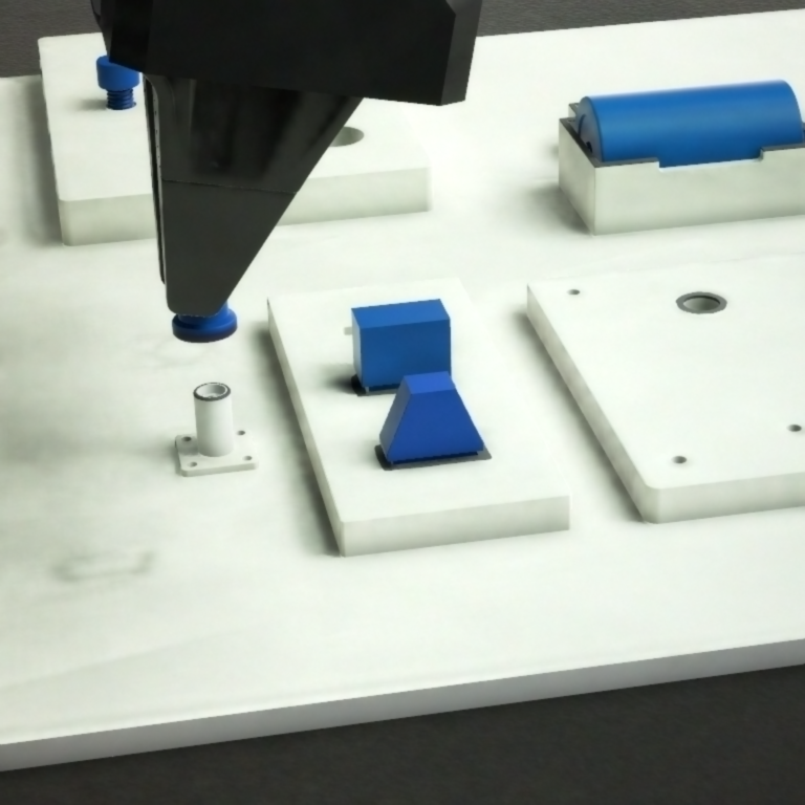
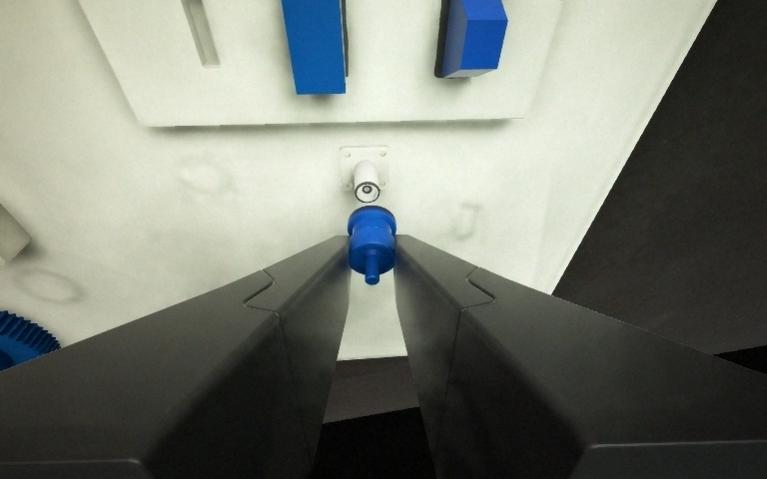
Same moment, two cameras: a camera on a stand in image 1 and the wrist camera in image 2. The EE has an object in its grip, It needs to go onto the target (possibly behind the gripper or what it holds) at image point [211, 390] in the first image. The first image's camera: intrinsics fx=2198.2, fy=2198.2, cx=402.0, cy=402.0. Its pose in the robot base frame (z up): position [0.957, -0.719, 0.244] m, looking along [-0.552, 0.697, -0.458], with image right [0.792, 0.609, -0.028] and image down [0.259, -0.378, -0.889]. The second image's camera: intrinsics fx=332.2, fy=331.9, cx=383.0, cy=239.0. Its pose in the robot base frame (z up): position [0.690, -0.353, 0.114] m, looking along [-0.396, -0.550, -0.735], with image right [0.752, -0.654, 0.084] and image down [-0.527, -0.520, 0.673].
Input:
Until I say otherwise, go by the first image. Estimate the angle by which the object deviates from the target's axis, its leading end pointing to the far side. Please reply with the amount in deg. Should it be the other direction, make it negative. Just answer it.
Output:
-3
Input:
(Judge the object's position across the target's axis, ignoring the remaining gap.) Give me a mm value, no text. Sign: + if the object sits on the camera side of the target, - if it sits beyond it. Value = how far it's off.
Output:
0.6
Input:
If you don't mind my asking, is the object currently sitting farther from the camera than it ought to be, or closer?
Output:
closer
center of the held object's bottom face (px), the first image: (205, 331)
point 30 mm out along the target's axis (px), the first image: (202, 267)
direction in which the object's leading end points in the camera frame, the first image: [0.05, 0.91, 0.41]
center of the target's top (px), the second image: (367, 193)
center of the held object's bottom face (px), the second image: (371, 223)
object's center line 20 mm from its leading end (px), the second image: (372, 274)
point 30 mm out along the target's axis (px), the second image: (372, 258)
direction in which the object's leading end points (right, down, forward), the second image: [-0.03, -0.68, 0.73]
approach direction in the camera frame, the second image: [-0.08, -0.67, 0.74]
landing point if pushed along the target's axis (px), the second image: (369, 194)
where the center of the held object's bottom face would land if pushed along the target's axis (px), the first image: (209, 391)
